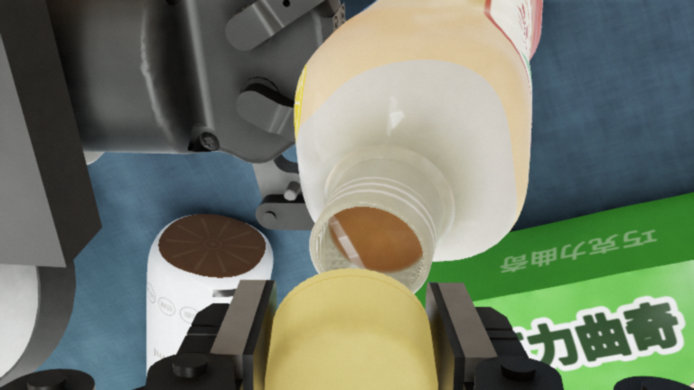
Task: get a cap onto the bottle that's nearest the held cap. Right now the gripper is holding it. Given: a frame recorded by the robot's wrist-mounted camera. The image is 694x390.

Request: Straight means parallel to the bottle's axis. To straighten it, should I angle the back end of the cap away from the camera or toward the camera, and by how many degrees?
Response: Away from the camera, 8.2 degrees
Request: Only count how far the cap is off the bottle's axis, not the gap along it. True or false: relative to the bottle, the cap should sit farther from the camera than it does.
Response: False
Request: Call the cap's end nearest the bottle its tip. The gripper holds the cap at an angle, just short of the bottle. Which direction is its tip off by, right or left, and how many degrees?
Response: Left, 11.3 degrees
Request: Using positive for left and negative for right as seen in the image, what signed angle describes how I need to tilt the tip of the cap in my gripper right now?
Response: -11.3°
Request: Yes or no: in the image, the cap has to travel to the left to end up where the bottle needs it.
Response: Yes
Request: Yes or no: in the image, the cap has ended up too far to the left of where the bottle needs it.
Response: No
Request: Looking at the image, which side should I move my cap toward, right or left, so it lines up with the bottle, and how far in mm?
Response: Left, 2 mm
